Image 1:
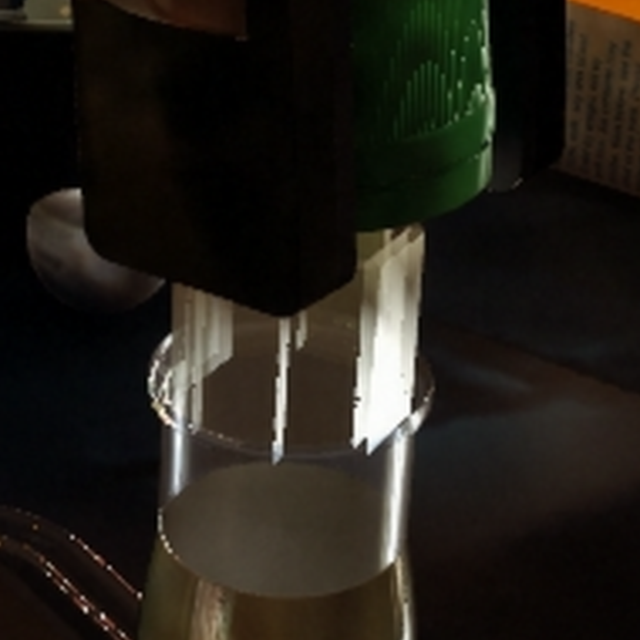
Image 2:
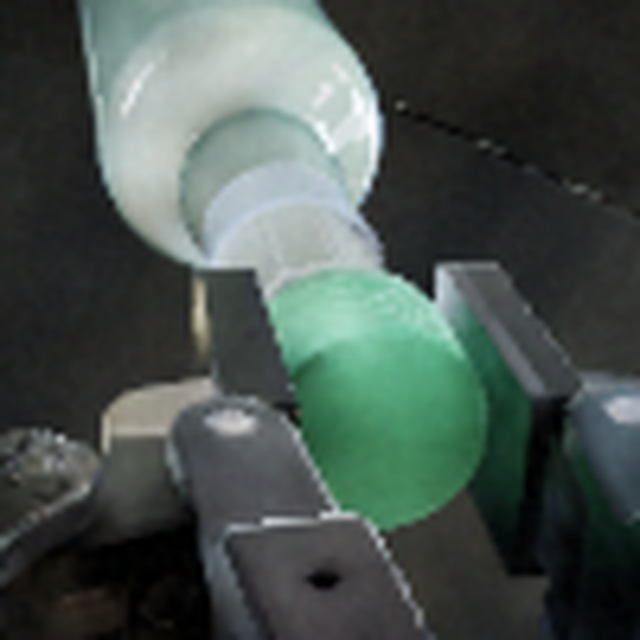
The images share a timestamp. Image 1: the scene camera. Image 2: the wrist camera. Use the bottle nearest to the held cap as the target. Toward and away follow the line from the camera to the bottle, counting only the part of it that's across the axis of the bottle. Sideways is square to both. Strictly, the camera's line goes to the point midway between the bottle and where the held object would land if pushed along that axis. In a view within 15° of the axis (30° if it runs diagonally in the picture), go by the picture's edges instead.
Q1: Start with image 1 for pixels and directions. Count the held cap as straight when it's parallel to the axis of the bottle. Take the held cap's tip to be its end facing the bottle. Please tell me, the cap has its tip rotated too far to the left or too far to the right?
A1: Too far to the right.
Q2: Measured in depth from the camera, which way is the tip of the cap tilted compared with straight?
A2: Toward the camera
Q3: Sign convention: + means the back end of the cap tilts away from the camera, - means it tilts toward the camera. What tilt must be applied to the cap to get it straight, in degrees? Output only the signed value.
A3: -3
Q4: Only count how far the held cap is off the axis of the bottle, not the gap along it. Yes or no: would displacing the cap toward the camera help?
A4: Yes
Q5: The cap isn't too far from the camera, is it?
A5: Yes, it is.
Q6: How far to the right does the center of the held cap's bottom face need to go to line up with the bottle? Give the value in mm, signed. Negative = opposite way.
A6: -3.2
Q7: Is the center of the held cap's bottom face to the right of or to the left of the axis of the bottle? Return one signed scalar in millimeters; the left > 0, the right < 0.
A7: -3.2
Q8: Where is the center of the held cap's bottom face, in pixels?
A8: x=341, y=177
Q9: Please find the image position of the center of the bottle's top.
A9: x=299, y=219
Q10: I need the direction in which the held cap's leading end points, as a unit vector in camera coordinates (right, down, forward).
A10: [0.07, 0.93, 0.35]
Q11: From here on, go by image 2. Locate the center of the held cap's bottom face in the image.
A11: x=344, y=359
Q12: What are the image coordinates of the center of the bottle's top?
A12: x=317, y=332
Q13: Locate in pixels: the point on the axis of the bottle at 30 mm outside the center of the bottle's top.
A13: x=373, y=469
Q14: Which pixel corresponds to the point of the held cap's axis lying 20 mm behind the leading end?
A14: x=378, y=430
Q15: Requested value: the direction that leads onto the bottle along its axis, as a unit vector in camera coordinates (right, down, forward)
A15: [-0.10, -0.42, 0.90]
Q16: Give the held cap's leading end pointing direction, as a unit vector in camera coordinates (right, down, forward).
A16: [-0.06, -0.30, 0.95]
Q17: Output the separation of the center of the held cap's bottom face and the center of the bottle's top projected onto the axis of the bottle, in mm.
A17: 3.5 mm
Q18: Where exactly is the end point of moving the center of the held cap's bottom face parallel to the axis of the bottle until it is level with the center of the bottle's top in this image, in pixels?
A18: x=338, y=345
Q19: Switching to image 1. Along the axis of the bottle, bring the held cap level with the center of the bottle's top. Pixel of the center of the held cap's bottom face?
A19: x=339, y=215
